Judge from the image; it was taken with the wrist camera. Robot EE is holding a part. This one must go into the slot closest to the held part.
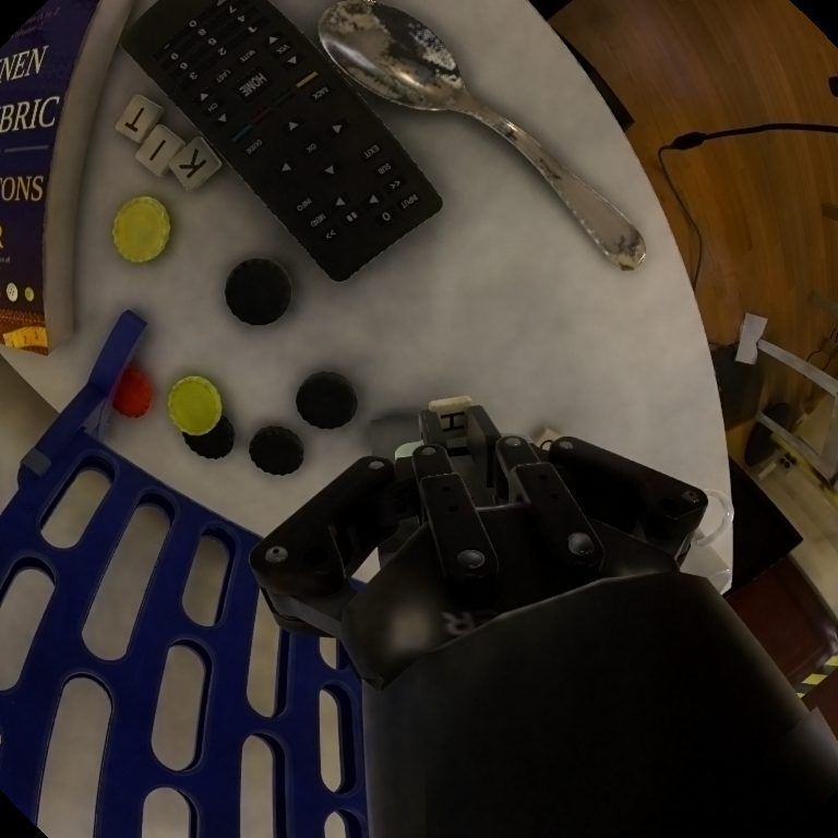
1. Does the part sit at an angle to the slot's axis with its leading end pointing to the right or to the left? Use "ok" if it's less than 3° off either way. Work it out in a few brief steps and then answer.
Leading end at x=450, y=437
10 mm back along its center line: x=450, y=418
If it were straight, that would be at x=451, y=419
The difference has a component of 0.5 px to the left
At about 2.21 px/mm, that's 0.5 / 2.21 = 0.2 mm
Its tail end leans asin(0.2 / 10) = 1° that way, so its leading end points to the right
Answer: ok

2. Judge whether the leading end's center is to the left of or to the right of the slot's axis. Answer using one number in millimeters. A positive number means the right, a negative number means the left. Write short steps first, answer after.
Leading end at x=450, y=437, slot at x=451, y=452
Gap along the axis ≈ 10.1 mm
Pushed straight in, it lands at x=449, y=454
Its miss has a component of 1.4 px to the left
Scale that way ≈ 2.07 px/mm
Offset = 1.4 / 2.07 = 0.7 mm
Answer: -0.7

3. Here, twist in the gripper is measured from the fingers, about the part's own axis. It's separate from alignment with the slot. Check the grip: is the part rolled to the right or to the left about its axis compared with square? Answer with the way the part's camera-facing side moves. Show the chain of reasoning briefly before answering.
Across its leading end, its midline runs from x=430, y=440 to x=469, y=433
Square in the fingers, that would run from x=430, y=438 to x=470, y=435
So it's rolled about 10° to the right
Answer: right

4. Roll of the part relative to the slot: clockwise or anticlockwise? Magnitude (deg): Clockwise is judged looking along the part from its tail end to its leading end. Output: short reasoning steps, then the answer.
Across its leading end, its midline runs from x=430, y=440 to x=469, y=433
Matched to the slot, that would run from x=430, y=439 to x=470, y=435
So it's rolled about 9° anticlockwise
Answer: 9° anticlockwise

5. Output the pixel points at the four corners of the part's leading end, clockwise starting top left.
x=429, y=438, x=467, y=431, x=471, y=436, x=432, y=443

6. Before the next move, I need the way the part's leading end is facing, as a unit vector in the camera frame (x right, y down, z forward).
[0.03, 0.87, 0.49]

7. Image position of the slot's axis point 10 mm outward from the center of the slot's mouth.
x=452, y=435

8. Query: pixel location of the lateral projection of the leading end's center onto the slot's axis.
x=452, y=435
